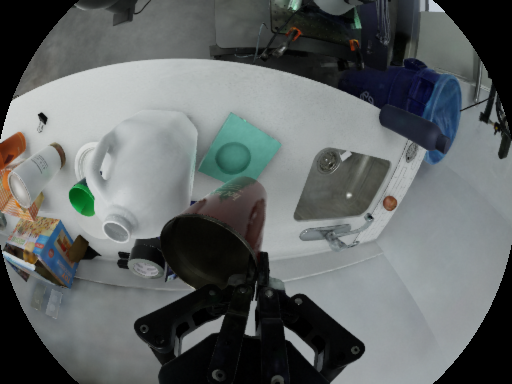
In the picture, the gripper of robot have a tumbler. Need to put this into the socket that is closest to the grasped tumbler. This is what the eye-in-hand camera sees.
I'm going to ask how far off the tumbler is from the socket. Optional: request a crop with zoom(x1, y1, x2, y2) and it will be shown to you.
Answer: zoom(100, 50, 320, 270)
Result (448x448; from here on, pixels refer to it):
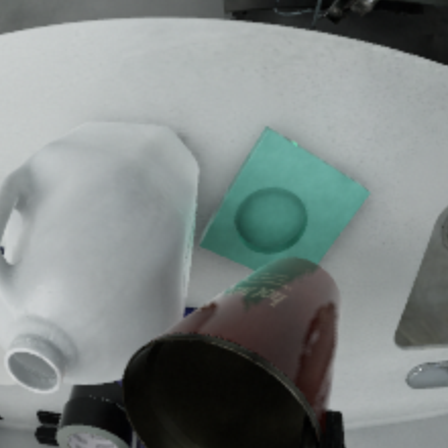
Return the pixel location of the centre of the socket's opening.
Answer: [271, 222]
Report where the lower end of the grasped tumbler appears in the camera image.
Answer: [294, 302]
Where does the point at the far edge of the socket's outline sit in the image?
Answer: [279, 252]
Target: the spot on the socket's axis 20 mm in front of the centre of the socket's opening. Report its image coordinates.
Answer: [273, 230]
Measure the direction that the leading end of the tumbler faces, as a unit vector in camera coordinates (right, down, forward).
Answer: [0.18, -0.34, 0.92]
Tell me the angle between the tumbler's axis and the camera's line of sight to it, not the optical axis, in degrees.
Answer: 26 deg
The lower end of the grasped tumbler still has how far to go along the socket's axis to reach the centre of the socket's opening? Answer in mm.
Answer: Hard to tell at this size: about 110 to 149 mm. A closer look would help.
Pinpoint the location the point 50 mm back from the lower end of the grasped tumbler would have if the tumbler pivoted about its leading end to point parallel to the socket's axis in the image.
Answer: [309, 352]
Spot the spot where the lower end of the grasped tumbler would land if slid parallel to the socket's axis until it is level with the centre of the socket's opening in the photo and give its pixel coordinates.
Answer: [271, 220]
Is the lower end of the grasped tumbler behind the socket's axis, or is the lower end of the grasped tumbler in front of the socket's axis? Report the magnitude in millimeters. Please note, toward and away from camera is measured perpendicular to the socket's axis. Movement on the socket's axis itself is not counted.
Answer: Hard to tell from this view: somewhere between 9.0 mm in front and 1.0 mm behind. I'd look again from closer, or from another side.
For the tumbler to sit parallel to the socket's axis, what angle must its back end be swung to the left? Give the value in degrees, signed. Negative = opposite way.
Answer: -19
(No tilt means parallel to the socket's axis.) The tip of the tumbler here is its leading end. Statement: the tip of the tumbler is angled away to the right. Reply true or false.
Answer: true
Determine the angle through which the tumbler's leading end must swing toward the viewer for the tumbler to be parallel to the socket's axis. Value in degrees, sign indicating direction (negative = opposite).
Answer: 21
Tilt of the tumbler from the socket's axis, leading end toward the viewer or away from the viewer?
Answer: Away
